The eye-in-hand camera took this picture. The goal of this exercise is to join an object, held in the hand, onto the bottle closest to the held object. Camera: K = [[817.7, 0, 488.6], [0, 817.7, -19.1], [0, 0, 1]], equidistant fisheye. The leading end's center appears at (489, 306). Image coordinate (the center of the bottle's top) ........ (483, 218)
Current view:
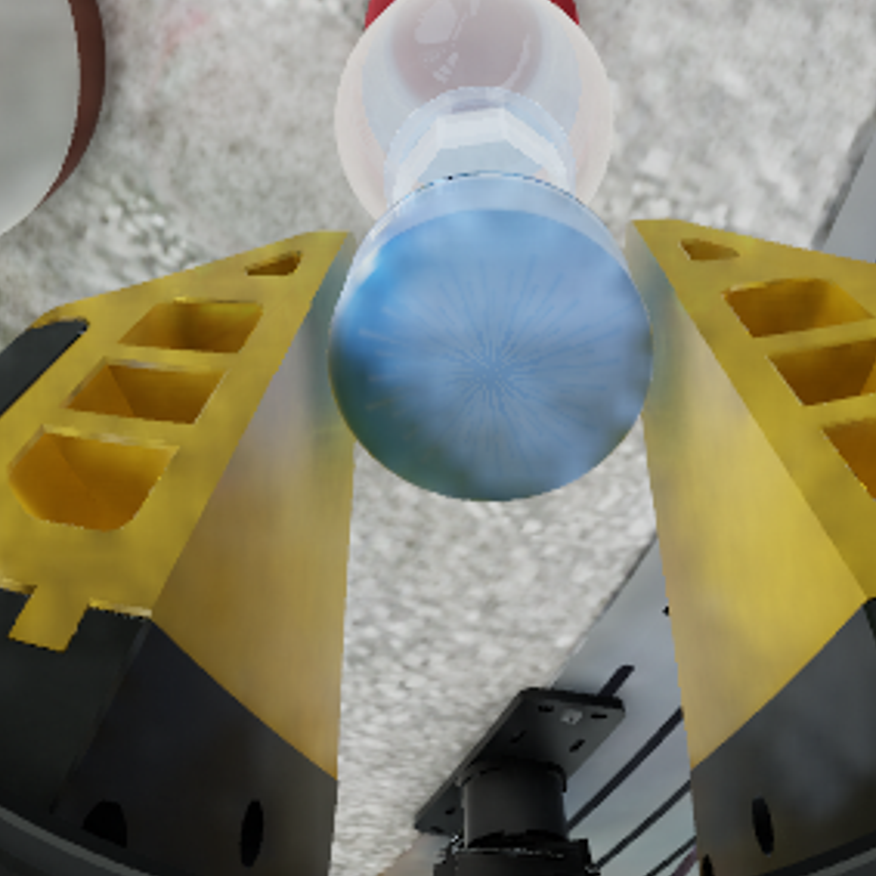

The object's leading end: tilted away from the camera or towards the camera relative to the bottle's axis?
away

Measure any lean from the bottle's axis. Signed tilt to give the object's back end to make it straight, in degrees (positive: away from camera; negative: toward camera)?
+6°

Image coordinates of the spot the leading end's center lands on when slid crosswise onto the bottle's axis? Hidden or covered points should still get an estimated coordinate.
(490, 292)

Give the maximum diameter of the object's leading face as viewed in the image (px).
282

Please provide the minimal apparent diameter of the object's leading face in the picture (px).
258

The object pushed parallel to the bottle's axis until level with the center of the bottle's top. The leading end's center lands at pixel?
(482, 230)

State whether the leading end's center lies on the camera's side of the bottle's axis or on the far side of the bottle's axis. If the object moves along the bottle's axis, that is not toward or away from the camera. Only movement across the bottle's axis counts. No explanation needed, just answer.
far side

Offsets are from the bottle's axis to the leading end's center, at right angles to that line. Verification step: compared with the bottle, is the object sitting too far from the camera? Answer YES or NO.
YES

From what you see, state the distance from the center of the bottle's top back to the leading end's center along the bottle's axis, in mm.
25.7

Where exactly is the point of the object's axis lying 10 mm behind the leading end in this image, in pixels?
(490, 338)

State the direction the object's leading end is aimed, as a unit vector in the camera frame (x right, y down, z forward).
[-0.01, 0.06, 1.00]

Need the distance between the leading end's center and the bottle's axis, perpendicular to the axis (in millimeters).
1.8
